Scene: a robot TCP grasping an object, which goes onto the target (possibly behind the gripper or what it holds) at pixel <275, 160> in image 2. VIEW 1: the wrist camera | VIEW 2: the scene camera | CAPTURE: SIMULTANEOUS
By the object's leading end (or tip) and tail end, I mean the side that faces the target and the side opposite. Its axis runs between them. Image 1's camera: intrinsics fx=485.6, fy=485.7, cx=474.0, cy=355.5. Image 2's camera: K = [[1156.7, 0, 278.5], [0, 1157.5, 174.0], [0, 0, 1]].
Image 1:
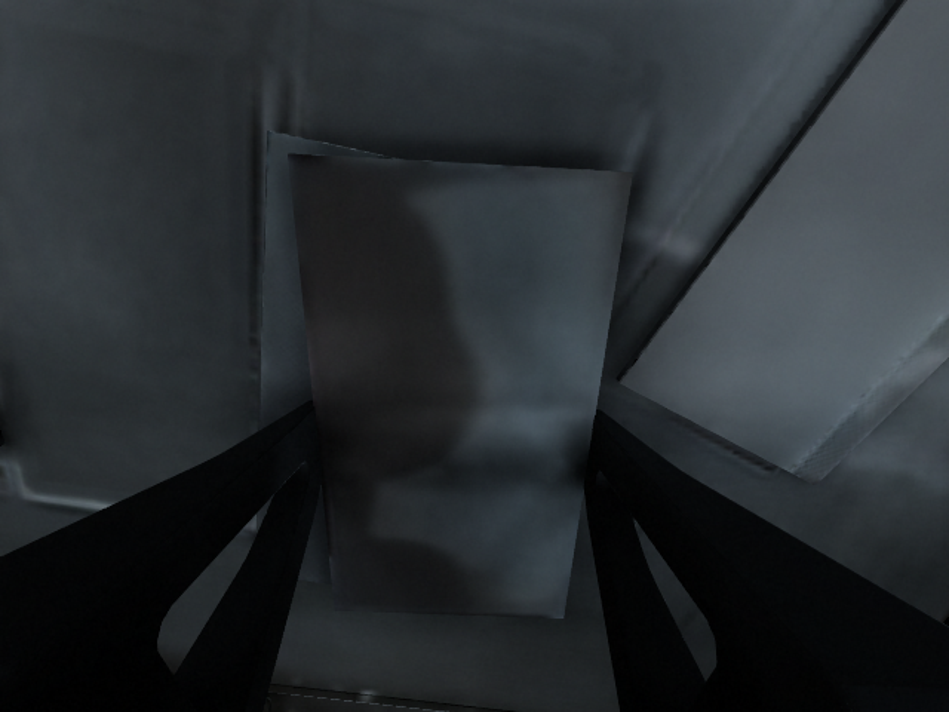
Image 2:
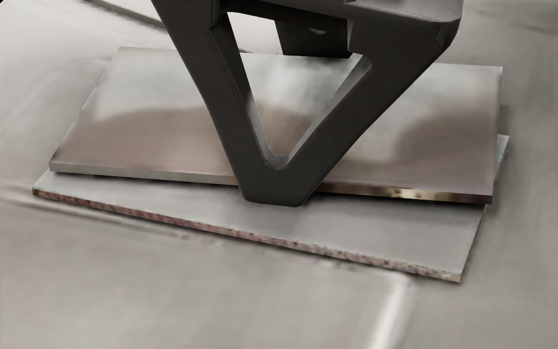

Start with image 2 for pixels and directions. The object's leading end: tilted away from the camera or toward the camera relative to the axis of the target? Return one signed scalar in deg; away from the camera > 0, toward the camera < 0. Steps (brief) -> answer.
Leading end at (286, 120)
10 mm back along its center line: (285, 89)
If it were straight, that would be at (285, 90)
The difference has a component of 0.2 px away from the camera
At about 1.95 px/mm, that's 0.2 / 1.95 = 0.1 mm
Its tail end leans asin(0.1 / 10) = 1° that way, so its leading end points toward the camera
=> -1

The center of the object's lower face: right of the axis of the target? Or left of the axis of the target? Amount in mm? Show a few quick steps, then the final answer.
Leading end at (286, 120), target at (275, 160)
Gap along the axis ≈ 2.5 mm
Pushed straight on, it lands at (286, 128)
Its miss has a component of 12.7 px right
Scale that way ≈ 3.67 px/mm
Offset = 12.7 / 3.67 = 3.5 mm
=> Right, 3.5 mm

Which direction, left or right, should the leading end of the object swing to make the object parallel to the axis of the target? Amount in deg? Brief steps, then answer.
Leading end at (286, 120)
10 mm back along its center line: (285, 89)
If it were straight, that would be at (285, 90)
The difference has a component of 0.4 px left
At about 3.68 px/mm, that's 0.4 / 3.68 = 0.1 mm
Its tail end leans asin(0.1 / 10) = 1° that way, so its leading end points right
=> Left, 1 degree

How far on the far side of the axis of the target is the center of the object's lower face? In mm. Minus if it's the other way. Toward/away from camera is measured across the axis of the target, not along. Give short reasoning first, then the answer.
Image 2: leading end at (286, 120), target at (275, 160)
Image 1: leading end at (455, 429), target at (389, 419)
Let g be the gap along the axis, d the offset away from image 2's camera, and s the offset to the right in image 2
s ≈ 3.5 mm
In image 2 it looks 10.9 mm out along the axis: 0.82 g + 0.58 d = 10.9
In image 1 it looks 15.2 mm across the axis (right is positive): 0.88 d + 0.47 s = 15.2
Solving: g = 2.4 mm, d = 15.4 mm
=> 15.4

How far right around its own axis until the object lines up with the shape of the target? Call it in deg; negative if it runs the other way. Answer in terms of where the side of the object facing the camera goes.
-9

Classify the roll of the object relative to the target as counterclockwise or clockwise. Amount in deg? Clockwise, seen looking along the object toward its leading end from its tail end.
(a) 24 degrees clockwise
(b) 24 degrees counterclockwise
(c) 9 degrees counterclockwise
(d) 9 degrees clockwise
c

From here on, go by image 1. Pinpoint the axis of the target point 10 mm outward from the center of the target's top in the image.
(381, 444)

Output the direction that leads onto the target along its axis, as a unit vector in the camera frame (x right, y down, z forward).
[0.00, -0.41, 0.91]

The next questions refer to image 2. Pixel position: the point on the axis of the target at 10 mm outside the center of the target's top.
(274, 129)

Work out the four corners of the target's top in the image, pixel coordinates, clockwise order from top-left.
(131, 72), (511, 134), (462, 276), (29, 188)

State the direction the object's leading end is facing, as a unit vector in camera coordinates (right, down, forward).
[0.04, 0.81, 0.58]

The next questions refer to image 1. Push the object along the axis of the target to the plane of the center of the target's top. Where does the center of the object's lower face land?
(455, 423)

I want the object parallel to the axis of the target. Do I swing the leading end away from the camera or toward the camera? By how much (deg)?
Toward, 1 degree
